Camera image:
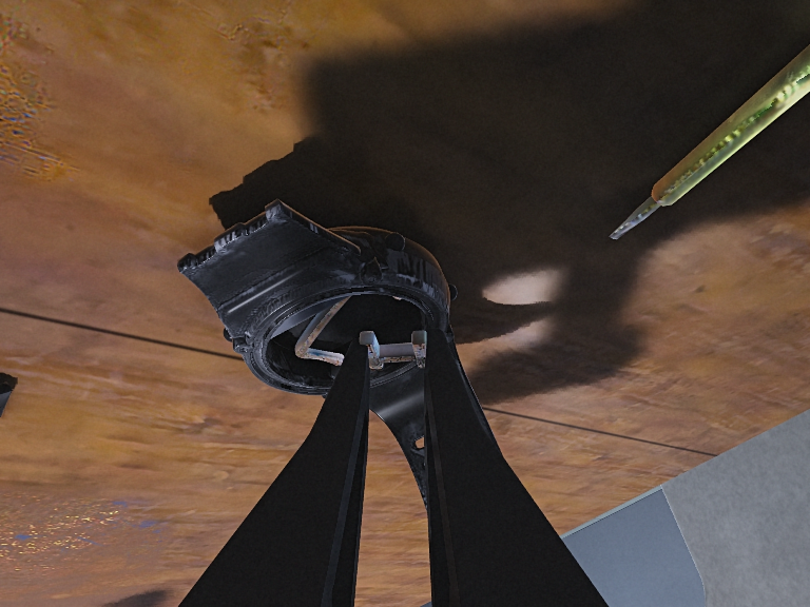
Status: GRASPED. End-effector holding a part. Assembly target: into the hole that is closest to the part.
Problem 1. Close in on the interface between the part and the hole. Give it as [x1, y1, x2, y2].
[250, 20, 660, 430]
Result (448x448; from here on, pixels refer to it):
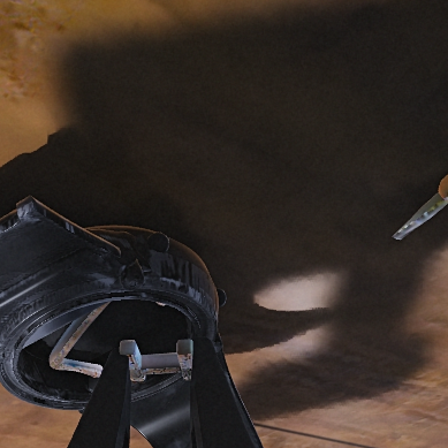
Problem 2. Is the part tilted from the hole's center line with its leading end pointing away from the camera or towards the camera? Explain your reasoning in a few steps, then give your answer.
Leading end at (160, 352)
10 mm back along its center line: (160, 399)
If it were straight, that would be at (172, 396)
The difference has a component of 1.8 px away from the camera
At about 2.44 px/mm, that's 1.8 / 2.44 = 0.7 mm
Its back end leans asin(0.7 / 10) = 4° that way, so its leading end points towards the camera
=> towards
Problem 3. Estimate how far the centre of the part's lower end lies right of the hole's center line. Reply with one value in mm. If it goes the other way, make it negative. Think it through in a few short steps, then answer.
Leading end at (160, 352), hole at (108, 354)
Gap along the axis ≈ 3.1 mm
Pushed straight in, it lands at (157, 339)
Its miss has a component of 51.0 px right
Scale that way ≈ 5.0 px/mm
Offset = 51.0 / 5.0 = 10.2 mm
=> 10.2
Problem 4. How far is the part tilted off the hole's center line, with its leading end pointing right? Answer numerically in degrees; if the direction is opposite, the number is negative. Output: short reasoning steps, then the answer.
Leading end at (160, 352)
10 mm back along its center line: (160, 399)
If it were straight, that would be at (172, 396)
The difference has a component of 12.2 px left
At about 5.22 px/mm, that's 12.2 / 5.22 = 2.3 mm
Its back end leans asin(2.3 / 10) = 13° that way, so its leading end points right
=> 13
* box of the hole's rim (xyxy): [18, 299, 195, 399]
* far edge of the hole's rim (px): (120, 395)
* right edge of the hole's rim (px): (195, 333)
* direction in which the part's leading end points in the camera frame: [0.01, -0.87, 0.49]
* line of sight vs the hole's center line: 58°
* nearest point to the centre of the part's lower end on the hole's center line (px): (111, 366)
